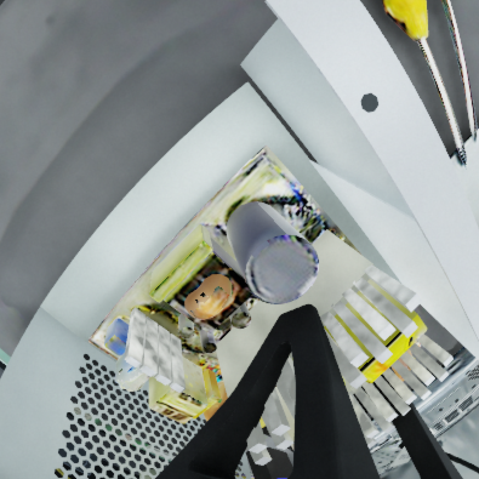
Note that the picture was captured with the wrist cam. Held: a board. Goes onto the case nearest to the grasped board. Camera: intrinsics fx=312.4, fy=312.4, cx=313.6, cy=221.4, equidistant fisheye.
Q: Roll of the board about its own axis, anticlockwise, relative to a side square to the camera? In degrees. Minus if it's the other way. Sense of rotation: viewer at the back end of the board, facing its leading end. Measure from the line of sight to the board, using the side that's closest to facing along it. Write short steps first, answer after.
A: Across its leading end, its midline runs from (207, 404) to (363, 256)
Square to the camera, that would run from (178, 383) to (377, 287)
So it's rolled about 23° anticlockwise
Answer: 23
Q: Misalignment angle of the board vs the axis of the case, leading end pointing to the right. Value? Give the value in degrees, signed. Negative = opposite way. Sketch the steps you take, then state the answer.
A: Leading end at (279, 338)
10 mm back along its center line: (286, 352)
If it were straight, that would be at (285, 353)
The difference has a component of 1.7 px to the right
At about 2.21 px/mm, that's 1.7 / 2.21 = 0.8 mm
Its back end leans asin(0.8 / 10) = 5° that way, so its leading end points to the left
Answer: -5
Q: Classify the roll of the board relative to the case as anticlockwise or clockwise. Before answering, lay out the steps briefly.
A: Across its leading end, its midline runs from (207, 404) to (363, 256)
Matched to the case, that would run from (204, 403) to (364, 258)
So it's rolled about 2° anticlockwise
Answer: anticlockwise
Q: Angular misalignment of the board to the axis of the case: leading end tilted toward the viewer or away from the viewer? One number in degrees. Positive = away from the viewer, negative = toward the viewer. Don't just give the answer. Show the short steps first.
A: Leading end at (279, 338)
10 mm back along its center line: (286, 352)
If it were straight, that would be at (285, 353)
The difference has a component of 0.5 px toward the viewer
At about 1.5 px/mm, that's 0.5 / 1.5 = 0.3 mm
Its back end leans asin(0.3 / 10) = 2° that way, so its leading end points away from the viewer
Answer: 2
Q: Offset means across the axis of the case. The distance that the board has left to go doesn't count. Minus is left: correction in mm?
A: -16.7 mm
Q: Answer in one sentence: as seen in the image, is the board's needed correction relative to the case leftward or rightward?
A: Its needed correction is leftward.
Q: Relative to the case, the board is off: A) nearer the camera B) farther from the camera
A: B
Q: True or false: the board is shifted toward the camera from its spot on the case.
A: False
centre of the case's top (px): (234, 309)
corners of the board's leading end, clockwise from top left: (265, 144), (417, 321), (291, 435), (88, 338)
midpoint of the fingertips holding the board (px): (339, 339)
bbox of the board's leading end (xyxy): [88, 144, 417, 435]
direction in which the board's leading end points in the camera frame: [-0.39, -0.30, 0.87]
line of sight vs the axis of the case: 37 degrees
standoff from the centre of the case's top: 9.9 mm
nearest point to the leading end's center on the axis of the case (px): (237, 322)
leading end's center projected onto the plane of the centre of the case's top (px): (275, 326)
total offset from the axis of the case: 23.3 mm
